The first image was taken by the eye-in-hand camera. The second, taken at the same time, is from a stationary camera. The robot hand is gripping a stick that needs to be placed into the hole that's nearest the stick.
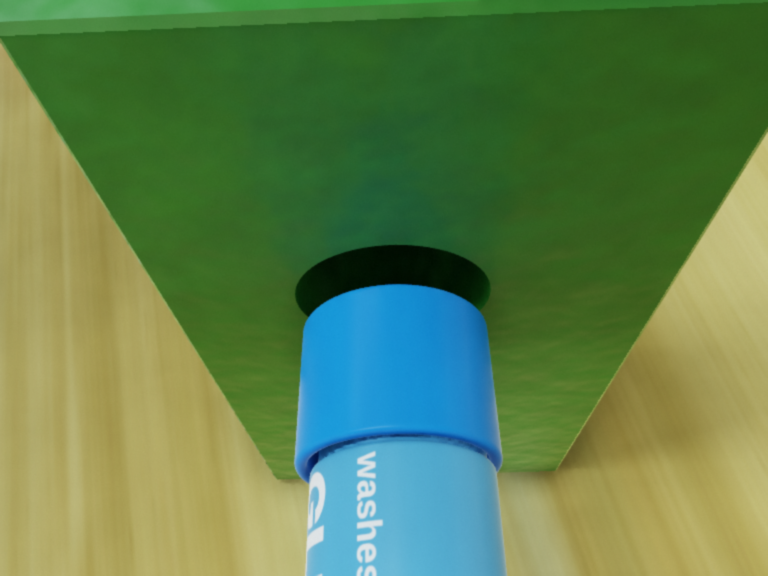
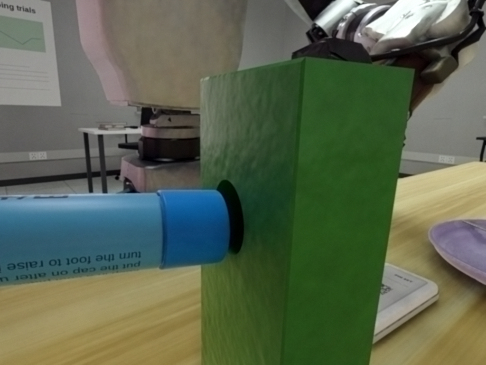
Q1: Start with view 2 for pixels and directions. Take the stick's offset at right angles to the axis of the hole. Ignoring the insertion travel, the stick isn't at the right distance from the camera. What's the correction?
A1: Bring it closer to the camera.
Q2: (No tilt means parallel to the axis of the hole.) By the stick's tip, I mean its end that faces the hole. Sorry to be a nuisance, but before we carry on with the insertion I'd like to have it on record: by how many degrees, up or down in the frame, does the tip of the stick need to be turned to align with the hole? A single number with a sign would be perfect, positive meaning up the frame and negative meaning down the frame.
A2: +4°
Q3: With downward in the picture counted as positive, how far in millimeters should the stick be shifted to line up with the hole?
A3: -2.6 mm
